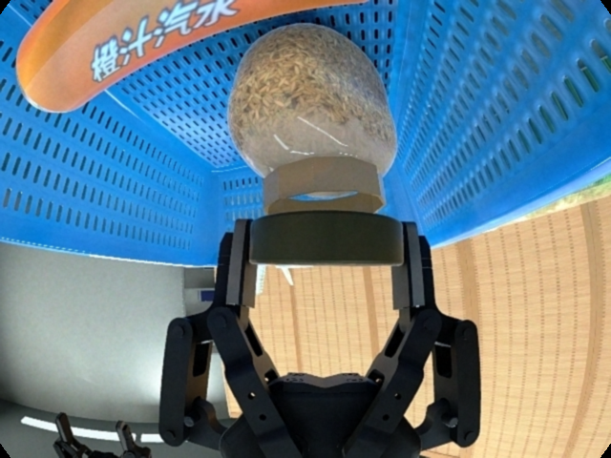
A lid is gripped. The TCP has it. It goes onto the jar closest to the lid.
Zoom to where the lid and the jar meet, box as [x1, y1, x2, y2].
[190, 80, 460, 350]
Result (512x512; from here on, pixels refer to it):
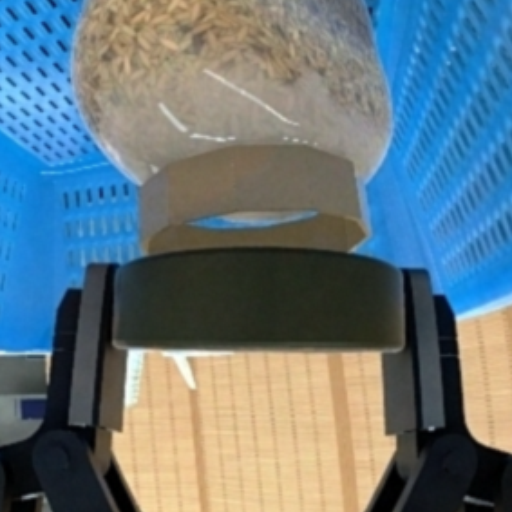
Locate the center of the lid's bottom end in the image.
(259, 276)
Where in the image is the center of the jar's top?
(256, 247)
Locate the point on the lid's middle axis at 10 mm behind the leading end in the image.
(258, 319)
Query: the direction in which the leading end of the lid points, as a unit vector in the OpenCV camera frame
[0.02, -0.99, 0.15]
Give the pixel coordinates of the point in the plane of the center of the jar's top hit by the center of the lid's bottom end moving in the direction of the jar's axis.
(256, 238)
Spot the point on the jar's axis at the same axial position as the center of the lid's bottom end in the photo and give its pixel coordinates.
(258, 283)
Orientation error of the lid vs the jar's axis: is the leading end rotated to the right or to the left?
Right
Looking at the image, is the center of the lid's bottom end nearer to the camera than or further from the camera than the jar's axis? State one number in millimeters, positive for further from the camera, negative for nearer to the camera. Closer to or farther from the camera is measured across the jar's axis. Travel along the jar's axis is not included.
-8.4
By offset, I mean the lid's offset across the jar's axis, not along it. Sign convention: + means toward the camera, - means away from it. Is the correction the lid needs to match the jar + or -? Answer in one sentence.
The correction is -.
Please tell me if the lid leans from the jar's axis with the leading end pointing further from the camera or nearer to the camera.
Nearer
